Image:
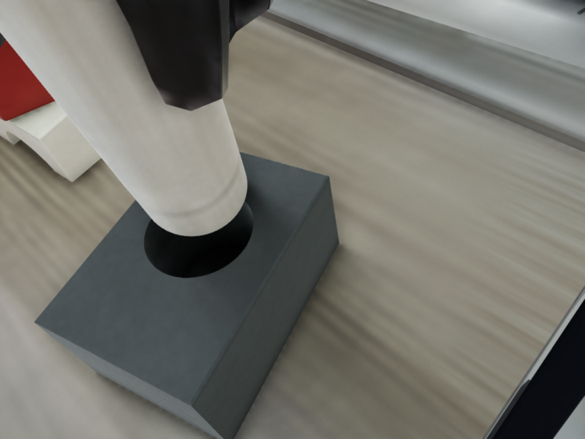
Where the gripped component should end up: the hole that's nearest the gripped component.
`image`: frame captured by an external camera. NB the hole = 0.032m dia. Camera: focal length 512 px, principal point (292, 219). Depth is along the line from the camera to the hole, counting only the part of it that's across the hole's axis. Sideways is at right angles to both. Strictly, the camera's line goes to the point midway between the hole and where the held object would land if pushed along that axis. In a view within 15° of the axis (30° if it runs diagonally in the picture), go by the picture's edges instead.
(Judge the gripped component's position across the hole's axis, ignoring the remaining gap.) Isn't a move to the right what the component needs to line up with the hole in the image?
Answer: No
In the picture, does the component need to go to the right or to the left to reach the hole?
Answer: It needs to go to the left.
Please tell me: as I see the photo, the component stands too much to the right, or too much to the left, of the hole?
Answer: Too much to the right
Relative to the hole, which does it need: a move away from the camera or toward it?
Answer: toward
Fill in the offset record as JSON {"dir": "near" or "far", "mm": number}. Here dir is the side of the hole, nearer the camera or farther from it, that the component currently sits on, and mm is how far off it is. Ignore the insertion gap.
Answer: {"dir": "far", "mm": 7.4}
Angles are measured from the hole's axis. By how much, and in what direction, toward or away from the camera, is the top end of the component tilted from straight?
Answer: 16.7° toward the camera
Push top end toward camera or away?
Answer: away
